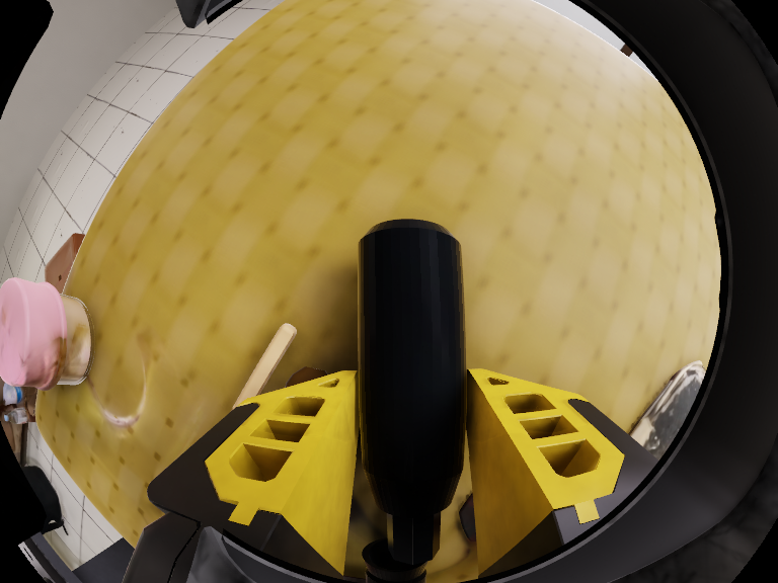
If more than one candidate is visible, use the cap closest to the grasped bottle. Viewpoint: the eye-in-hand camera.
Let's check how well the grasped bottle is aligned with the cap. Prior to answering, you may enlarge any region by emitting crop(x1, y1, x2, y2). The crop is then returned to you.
crop(300, 323, 560, 583)
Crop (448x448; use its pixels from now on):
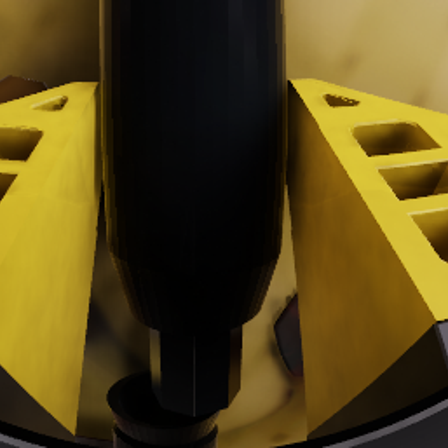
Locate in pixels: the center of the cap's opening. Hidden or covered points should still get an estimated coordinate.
(166, 397)
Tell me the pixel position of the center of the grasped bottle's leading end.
(195, 390)
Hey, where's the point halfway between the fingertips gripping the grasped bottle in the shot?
(193, 104)
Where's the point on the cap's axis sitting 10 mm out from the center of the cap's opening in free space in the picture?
(166, 364)
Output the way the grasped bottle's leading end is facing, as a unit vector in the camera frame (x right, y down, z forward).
[0.02, 0.99, -0.15]
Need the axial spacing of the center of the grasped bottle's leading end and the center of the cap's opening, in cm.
0.4
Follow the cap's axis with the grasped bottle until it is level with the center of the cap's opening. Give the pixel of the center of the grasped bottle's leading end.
(195, 404)
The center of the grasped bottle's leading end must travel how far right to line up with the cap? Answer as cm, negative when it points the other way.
-0.6
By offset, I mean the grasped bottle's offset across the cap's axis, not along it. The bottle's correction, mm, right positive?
-6 mm
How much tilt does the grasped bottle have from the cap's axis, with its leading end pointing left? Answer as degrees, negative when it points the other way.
-1
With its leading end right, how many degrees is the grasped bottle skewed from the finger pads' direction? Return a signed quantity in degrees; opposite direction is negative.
1
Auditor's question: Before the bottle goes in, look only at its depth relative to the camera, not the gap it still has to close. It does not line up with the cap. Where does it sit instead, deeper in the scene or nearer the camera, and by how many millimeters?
Nearer the camera, 3 mm
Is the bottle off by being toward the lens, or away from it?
Toward the lens, 3 mm.
